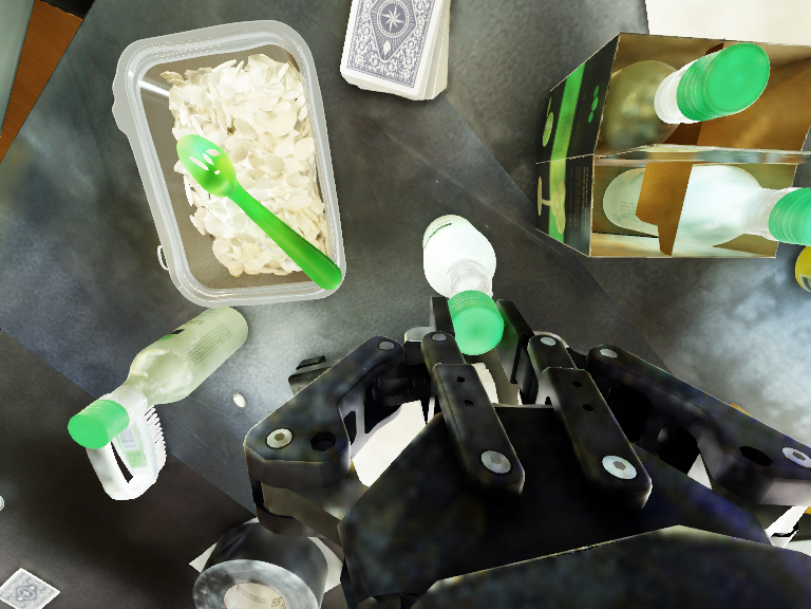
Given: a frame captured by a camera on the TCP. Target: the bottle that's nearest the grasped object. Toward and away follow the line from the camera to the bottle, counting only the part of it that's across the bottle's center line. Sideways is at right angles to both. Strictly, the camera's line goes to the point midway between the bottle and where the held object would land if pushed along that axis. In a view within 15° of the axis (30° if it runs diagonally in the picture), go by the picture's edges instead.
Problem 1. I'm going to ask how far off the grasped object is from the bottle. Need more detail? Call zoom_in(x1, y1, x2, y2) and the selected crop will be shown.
zoom_in(430, 220, 550, 340)
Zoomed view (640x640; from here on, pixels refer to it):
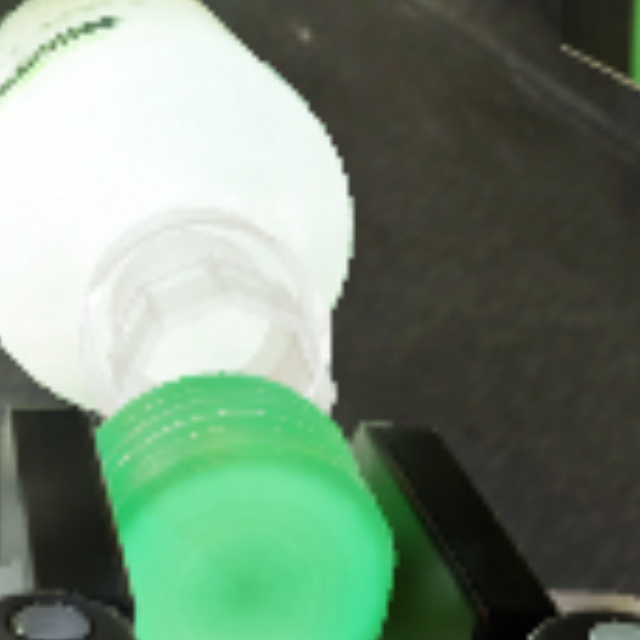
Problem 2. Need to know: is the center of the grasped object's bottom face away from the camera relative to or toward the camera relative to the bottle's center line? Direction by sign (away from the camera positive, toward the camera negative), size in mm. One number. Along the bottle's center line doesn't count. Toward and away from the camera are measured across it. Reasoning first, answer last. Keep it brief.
Leading end at (208, 496), bottle at (227, 396)
Gap along the axis ≈ 11.8 mm
Pushed straight on, it lands at (192, 452)
Its miss has a component of 39.8 px away from the camera
Scale that way ≈ 9.99 px/mm
Offset = 39.8 / 9.99 = 4.0 mm
Answer: 4.0
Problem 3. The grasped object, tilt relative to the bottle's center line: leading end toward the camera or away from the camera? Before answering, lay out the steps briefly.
If it were straight, the grasped object would be seen about 22° from end-on
It's seen about 27° from end-on
Its back end leans 27 - 22 = 5° away from the camera, so its leading end points toward the camera
Answer: Toward
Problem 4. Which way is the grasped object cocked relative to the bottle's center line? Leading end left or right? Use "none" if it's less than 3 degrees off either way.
none
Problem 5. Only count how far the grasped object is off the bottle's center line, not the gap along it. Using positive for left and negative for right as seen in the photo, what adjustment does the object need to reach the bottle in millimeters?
-4.9 mm
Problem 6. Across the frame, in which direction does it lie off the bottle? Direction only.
left
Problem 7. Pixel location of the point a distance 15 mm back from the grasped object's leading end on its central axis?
(238, 575)
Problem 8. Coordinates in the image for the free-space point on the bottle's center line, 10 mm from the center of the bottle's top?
(242, 430)
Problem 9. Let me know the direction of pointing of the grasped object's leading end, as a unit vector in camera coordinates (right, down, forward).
[0.00, -0.41, 0.91]
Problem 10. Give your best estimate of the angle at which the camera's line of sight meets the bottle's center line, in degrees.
19 degrees
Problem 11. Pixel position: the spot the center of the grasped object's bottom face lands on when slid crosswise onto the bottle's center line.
(245, 437)
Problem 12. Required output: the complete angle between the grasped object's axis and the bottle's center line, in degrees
5 degrees
